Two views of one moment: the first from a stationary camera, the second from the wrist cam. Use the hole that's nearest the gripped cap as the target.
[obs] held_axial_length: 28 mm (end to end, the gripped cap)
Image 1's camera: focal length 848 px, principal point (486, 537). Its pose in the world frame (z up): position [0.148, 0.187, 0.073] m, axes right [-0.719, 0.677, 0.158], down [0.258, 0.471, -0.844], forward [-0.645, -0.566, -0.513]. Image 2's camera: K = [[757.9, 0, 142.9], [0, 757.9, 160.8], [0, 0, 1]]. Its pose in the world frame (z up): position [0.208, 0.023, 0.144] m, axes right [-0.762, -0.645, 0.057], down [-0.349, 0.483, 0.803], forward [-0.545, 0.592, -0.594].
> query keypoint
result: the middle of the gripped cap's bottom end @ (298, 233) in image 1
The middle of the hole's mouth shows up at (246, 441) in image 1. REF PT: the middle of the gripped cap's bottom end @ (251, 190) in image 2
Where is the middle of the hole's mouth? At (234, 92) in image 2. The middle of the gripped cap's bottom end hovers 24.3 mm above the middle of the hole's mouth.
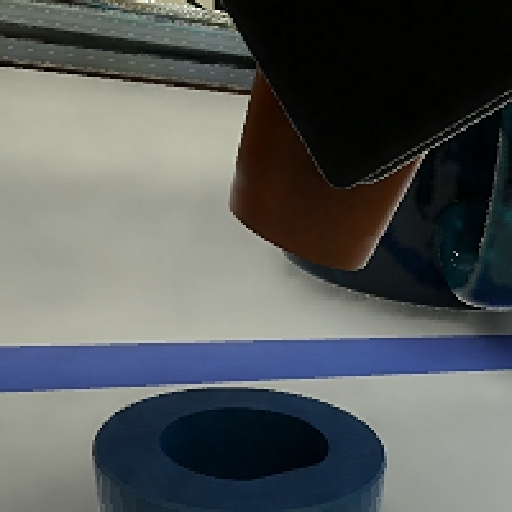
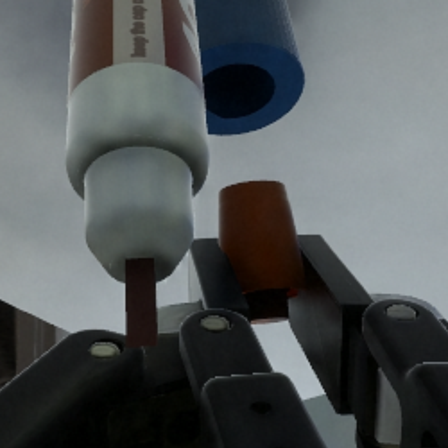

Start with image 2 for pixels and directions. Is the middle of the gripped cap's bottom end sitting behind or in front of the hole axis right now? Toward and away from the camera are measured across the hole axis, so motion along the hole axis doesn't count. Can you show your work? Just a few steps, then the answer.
Image 2: leading end at (251, 190), hole at (234, 92)
Image 1: leading end at (298, 233), hole at (246, 441)
Let g be the gap along the axis, d the offset away from image 2's camera, and s the offset to the right in image 2
s ≈ 0.2 mm
In image 2 it looks 21.7 mm out along the axis: 0.76 g + 0.65 d = 21.7
In image 1 it looks 4.9 mm across the axis (right is positive): 0.99 d + 0.13 s = 4.9
Solving: g = 24.3 mm, d = 4.9 mm
Final answer: behind
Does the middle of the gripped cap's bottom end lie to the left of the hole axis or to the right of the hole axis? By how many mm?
right, 0.2 mm
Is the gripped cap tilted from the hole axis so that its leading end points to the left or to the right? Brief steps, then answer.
Leading end at (251, 190)
20 mm back along its center line: (262, 281)
If it were straight, that would be at (265, 271)
The difference has a component of 4.7 px to the left
At about 4.89 px/mm, that's 4.7 / 4.89 = 1.0 mm
Its rear end leans asin(1.0 / 20) = 3° that way, so its leading end points to the right
Final answer: right
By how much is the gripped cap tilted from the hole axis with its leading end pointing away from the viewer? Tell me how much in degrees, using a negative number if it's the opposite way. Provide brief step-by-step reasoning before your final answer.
If it were straight, the gripped cap would be seen about 57° from end-on
It's seen about 74° from end-on
Its rear end leans 74 - 57 = 17° away from the viewer, so its leading end points toward the viewer
Final answer: -17
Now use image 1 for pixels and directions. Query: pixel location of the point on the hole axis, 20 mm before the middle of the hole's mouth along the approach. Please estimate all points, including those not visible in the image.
(248, 269)
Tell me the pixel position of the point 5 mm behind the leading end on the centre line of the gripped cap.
(315, 187)
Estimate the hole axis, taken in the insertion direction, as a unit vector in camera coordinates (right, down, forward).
[-0.16, 0.84, 0.51]
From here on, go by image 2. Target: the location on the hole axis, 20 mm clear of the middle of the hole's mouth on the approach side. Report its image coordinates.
(246, 161)
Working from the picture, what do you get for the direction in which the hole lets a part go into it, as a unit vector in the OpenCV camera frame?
[-0.06, -0.80, 0.59]
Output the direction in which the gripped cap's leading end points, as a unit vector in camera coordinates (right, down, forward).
[-0.07, -0.94, 0.32]
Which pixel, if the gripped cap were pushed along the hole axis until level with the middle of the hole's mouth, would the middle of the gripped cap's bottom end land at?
(237, 105)
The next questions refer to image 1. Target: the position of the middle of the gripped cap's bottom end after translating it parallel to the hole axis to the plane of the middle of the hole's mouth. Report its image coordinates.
(289, 445)
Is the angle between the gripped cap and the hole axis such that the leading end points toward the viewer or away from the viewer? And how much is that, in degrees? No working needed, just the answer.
away, 5°
